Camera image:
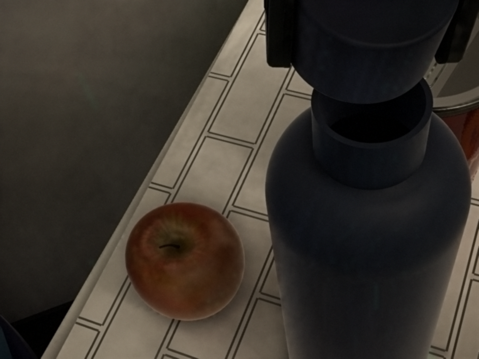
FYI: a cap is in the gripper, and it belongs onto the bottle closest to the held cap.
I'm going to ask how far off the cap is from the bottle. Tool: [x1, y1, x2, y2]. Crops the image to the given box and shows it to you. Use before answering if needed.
[219, 0, 479, 260]
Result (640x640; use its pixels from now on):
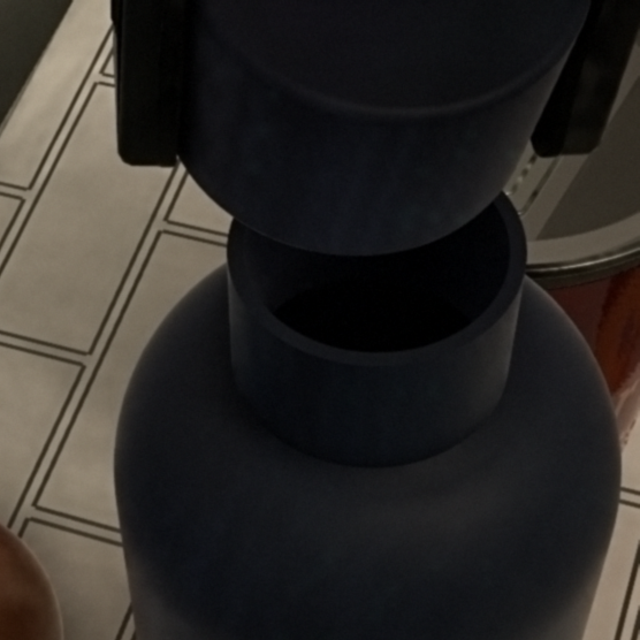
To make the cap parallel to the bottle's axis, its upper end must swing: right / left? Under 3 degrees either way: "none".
left
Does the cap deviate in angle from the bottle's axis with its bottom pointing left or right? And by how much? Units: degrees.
left, 8.2 degrees
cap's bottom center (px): (342, 97)
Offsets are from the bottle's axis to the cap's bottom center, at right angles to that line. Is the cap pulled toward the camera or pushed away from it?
pushed
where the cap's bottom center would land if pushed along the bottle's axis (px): (338, 219)
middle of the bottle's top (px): (375, 246)
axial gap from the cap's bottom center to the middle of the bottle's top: 21 mm
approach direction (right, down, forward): [0.11, 0.56, 0.82]
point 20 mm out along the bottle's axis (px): (382, 133)
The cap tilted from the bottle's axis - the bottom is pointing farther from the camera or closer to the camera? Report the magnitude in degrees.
farther, 10.2 degrees
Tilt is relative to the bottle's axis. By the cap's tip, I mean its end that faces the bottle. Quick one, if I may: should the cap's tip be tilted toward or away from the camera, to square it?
Toward
